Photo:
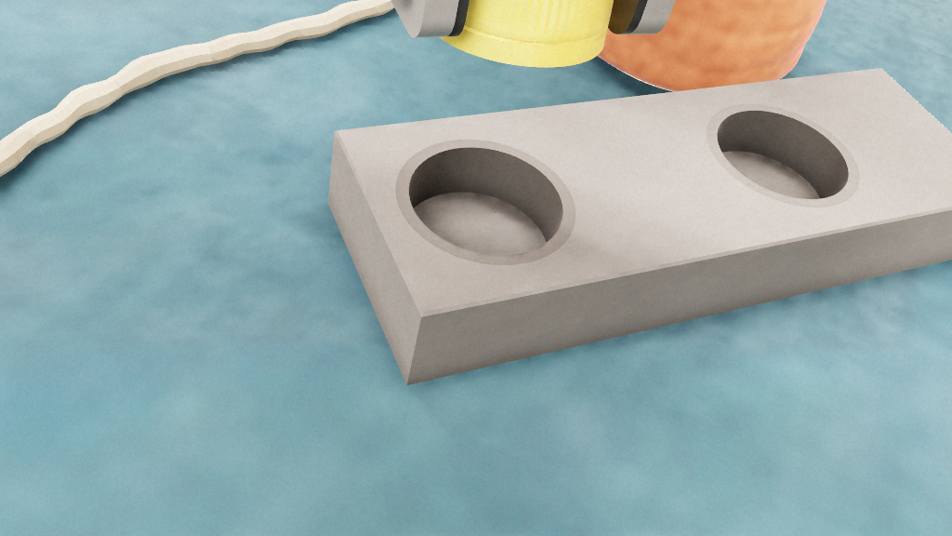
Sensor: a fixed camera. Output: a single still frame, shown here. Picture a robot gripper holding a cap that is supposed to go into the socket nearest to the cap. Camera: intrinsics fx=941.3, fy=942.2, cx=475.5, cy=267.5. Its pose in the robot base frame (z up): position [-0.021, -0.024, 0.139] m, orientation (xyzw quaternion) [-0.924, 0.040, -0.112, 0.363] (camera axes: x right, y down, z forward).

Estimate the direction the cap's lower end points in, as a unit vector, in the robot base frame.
[0.01, -0.17, -0.98]

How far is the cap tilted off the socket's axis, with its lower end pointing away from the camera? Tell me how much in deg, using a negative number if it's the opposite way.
-9

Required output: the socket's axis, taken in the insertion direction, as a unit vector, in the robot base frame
[0.00, 0.00, -1.00]

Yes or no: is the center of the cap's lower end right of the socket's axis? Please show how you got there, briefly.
Lower end at (515, 27), socket at (486, 198)
Gap along the axis ≈ 37.8 mm
Pushed straight in, it lands at (474, 198)
Its miss has a component of 12.0 px left
Scale that way ≈ 5.22 px/mm
Offset = 12.0 / 5.22 = 2.3 mm
=> no

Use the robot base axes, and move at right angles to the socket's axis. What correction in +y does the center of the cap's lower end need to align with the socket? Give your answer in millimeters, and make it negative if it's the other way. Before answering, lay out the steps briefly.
Move right ≈ 2.3 mm, along [0.95, -0.32, 0.00]
Move away from the camera ≈ 0.8 mm, along [0.32, 0.95, 0.00]
y: 2.3 × -0.32 + 0.8 × 0.95 = 0.0 mm
=> 0.0

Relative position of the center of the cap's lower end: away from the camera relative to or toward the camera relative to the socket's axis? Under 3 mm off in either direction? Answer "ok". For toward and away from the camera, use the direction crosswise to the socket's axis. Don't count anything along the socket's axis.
ok

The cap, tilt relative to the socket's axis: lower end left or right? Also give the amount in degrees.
4° right

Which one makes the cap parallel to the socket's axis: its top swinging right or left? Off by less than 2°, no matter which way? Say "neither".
right
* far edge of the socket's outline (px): (498, 150)
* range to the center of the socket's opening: 18.1 cm
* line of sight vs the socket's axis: 49°
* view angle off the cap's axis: 68°
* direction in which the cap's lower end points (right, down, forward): [-0.14, 0.80, 0.59]
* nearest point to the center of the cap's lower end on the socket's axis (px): (529, 28)
